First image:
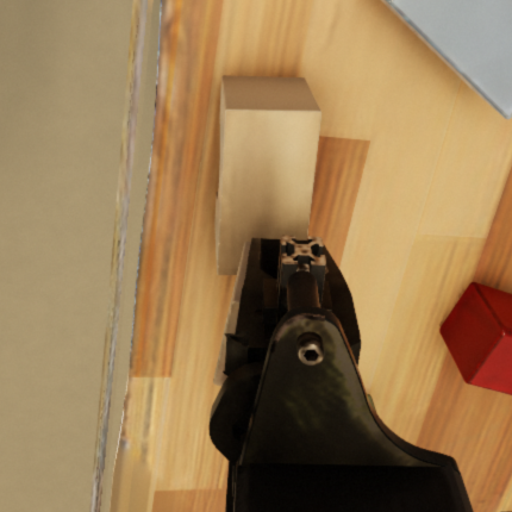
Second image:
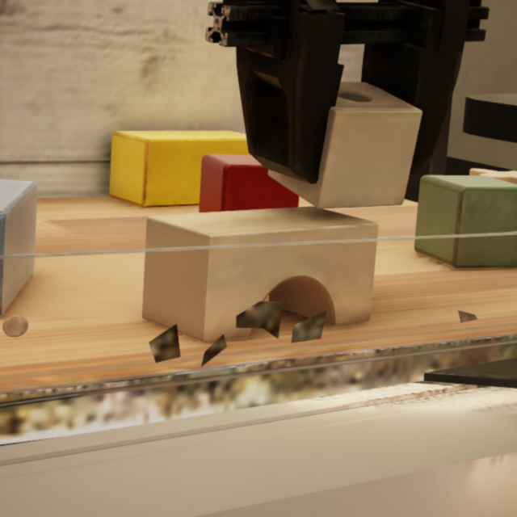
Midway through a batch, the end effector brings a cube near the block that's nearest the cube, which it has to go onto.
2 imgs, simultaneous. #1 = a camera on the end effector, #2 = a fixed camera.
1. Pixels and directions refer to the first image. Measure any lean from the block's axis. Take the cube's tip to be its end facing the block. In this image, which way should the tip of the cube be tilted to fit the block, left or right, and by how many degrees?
Left, 10 degrees
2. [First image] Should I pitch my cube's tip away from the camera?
No.
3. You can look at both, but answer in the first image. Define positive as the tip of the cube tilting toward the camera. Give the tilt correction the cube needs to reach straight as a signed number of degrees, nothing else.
5
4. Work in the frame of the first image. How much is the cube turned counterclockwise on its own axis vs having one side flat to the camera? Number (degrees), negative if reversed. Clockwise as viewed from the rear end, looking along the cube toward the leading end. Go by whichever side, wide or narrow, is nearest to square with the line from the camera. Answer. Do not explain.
-9
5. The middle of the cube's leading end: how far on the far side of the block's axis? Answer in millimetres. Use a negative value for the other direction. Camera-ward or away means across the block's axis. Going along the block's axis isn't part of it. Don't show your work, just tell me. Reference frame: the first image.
31
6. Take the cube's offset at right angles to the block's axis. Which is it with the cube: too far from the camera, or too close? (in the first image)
Too far from the camera, 31 mm.
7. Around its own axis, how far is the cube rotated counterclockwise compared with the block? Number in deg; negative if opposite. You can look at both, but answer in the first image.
-8
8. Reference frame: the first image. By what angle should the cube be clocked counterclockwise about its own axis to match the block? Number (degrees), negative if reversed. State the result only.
8
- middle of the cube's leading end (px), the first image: (279, 287)
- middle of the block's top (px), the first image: (267, 197)
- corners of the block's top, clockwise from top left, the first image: (224, 109), (323, 110), (304, 274), (216, 277)
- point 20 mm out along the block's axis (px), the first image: (275, 236)
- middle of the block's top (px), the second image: (265, 218)
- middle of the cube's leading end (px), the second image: (334, 190)
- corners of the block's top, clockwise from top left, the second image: (144, 215), (312, 205), (381, 222), (210, 234)
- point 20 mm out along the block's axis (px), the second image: (270, 147)
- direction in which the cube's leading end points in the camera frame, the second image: [-0.15, 0.92, 0.35]
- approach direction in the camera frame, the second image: [-0.07, 0.98, 0.19]
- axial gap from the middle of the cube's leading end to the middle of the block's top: 6 mm
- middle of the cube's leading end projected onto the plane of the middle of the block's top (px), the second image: (333, 210)
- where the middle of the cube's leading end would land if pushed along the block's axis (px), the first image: (277, 275)
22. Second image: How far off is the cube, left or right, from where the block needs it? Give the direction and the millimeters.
19 mm right
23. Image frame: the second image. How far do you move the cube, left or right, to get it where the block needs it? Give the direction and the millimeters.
19 mm left
